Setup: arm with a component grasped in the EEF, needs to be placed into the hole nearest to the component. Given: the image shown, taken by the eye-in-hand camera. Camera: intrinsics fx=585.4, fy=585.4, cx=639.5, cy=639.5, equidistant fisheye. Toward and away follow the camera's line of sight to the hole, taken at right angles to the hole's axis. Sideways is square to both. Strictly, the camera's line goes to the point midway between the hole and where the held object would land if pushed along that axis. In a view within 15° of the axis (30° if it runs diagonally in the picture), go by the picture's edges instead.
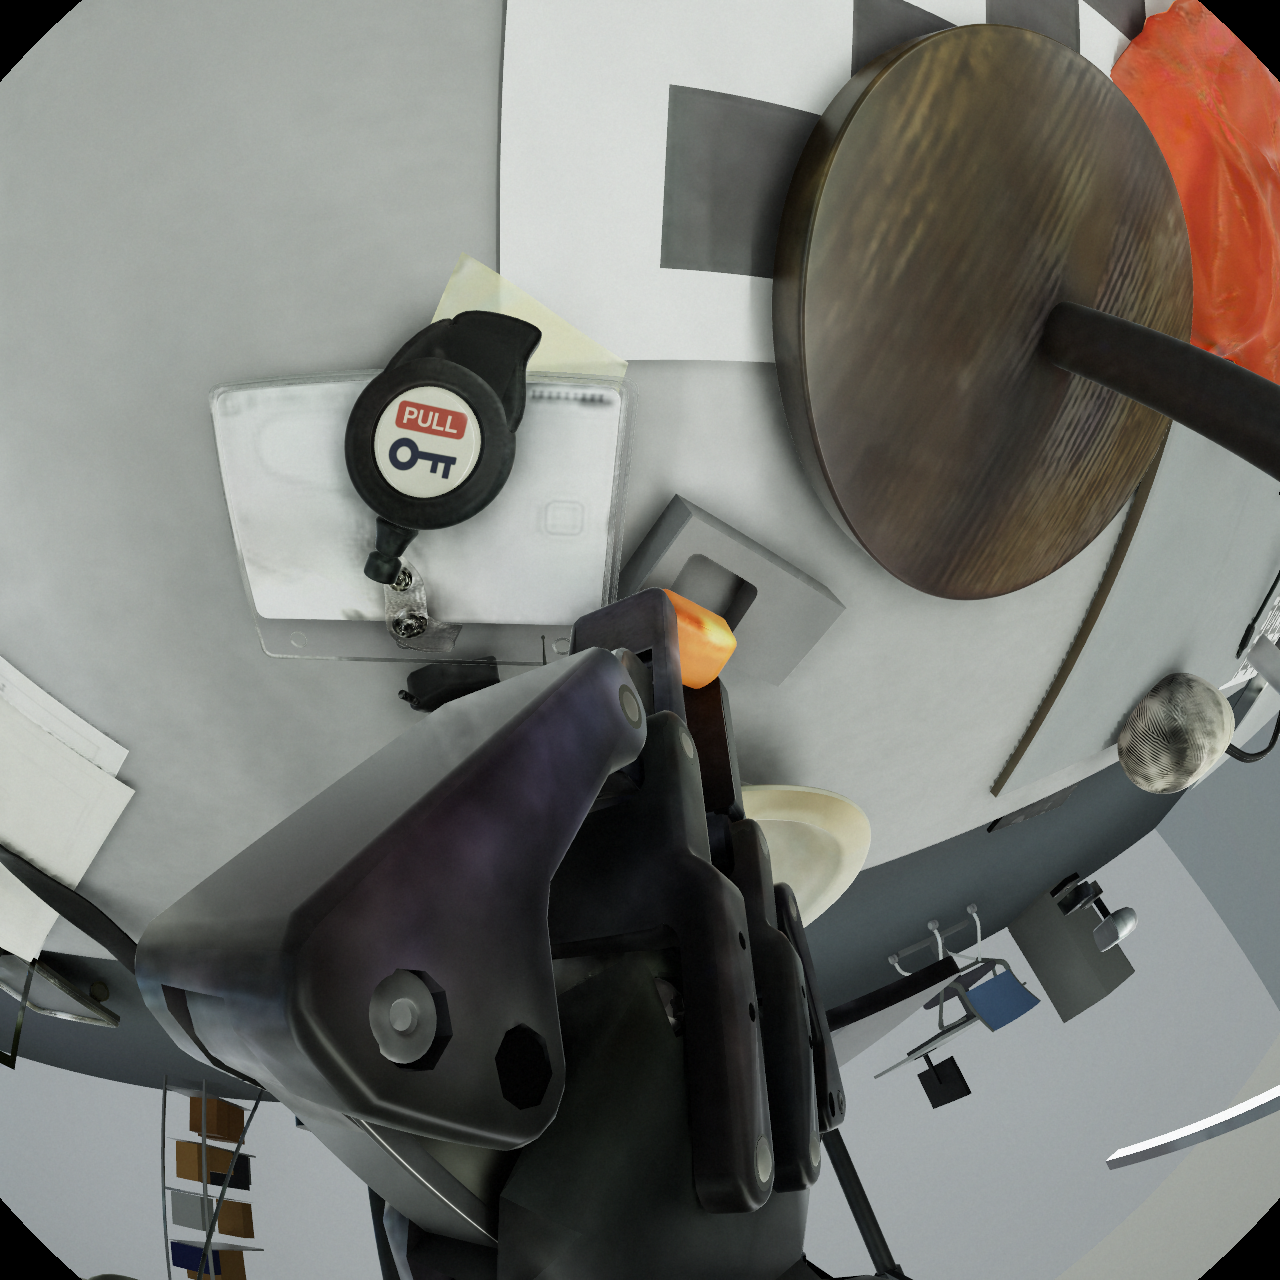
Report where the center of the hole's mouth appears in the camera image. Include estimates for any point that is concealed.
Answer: (710, 599)

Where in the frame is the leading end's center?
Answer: (676, 625)

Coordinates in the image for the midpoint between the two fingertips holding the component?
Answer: (653, 660)

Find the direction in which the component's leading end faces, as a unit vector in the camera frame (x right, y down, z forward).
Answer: [-0.25, -0.59, 0.77]

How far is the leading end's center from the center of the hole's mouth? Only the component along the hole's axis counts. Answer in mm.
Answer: 4.8 mm

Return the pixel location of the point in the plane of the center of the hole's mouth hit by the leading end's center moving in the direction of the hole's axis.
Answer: (670, 614)
